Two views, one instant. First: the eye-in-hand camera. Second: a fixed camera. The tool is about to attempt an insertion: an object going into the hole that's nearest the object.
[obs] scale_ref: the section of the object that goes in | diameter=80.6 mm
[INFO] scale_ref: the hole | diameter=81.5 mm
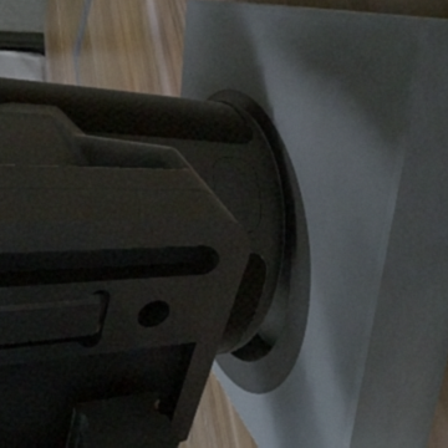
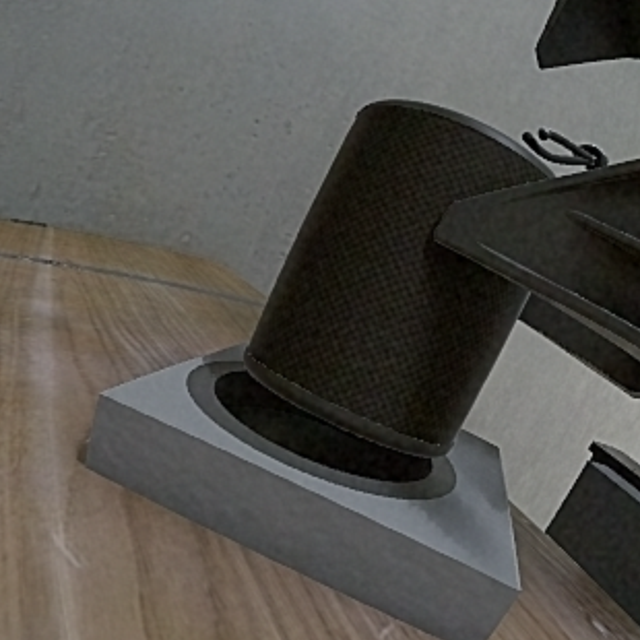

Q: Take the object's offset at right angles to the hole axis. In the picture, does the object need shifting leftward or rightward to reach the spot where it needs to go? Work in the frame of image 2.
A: It needs shifting leftward.
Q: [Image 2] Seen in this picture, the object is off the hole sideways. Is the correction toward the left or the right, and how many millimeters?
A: Toward the left, 4.2 mm
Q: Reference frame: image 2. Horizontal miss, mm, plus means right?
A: 4.2 mm
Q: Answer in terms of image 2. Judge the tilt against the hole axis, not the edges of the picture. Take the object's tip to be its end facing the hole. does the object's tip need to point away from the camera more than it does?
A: yes
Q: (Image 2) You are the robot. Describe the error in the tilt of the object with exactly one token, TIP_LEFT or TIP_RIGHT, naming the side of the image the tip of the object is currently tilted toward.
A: TIP_LEFT
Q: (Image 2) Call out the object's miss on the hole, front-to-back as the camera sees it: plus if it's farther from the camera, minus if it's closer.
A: +6.2 mm
